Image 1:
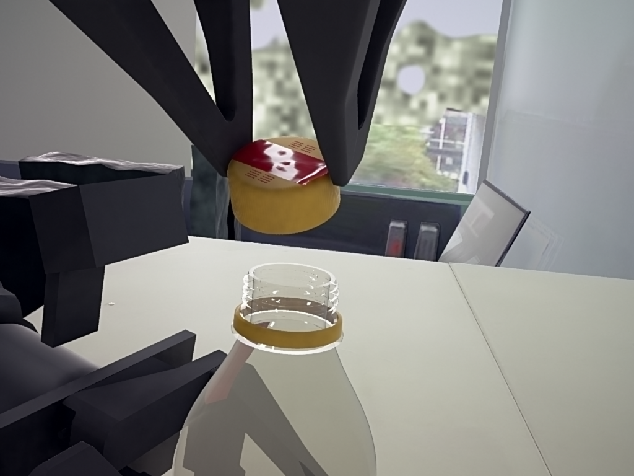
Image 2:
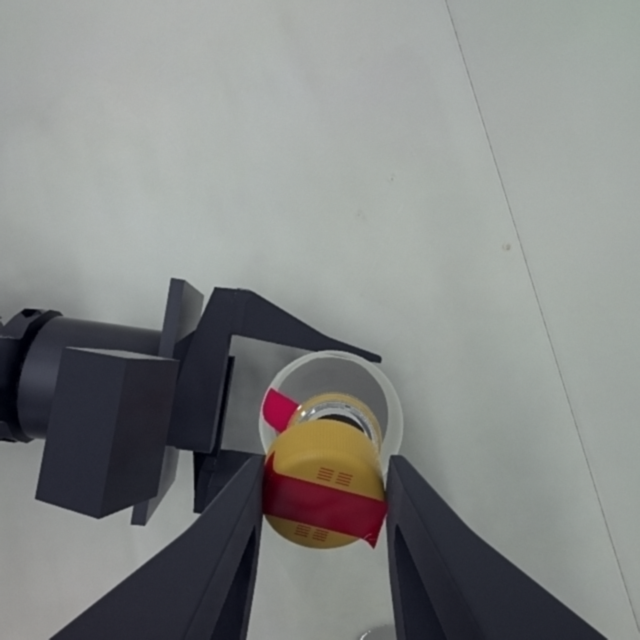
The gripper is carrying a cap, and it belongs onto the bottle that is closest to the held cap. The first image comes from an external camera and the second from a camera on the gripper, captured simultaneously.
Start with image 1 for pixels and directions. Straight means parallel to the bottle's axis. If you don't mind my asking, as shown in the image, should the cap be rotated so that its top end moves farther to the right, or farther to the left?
Its top end should move 8° farther to the right.

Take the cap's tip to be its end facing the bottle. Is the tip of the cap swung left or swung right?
It's swung right.

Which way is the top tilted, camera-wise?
Toward the camera.

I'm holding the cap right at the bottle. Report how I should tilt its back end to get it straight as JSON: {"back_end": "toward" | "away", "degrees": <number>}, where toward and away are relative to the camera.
{"back_end": "away", "degrees": 25}

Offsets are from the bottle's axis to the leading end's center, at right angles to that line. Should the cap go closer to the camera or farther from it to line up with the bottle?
Closer

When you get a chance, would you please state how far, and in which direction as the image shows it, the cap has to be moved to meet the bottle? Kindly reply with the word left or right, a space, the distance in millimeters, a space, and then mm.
right 3.2 mm
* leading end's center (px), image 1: [286, 201]
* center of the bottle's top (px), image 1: [292, 274]
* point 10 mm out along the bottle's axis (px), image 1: [295, 239]
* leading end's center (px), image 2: [322, 468]
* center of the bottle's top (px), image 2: [334, 450]
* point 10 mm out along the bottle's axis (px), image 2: [335, 458]
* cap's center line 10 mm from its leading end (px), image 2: [322, 496]
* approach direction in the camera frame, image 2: [0.02, 0.07, 1.00]
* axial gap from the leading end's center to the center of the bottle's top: 0.0204 m
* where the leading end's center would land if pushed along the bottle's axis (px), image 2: [323, 451]
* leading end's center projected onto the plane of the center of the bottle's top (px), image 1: [281, 272]

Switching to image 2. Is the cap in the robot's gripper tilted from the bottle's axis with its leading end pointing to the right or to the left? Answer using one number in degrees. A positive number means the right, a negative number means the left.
0
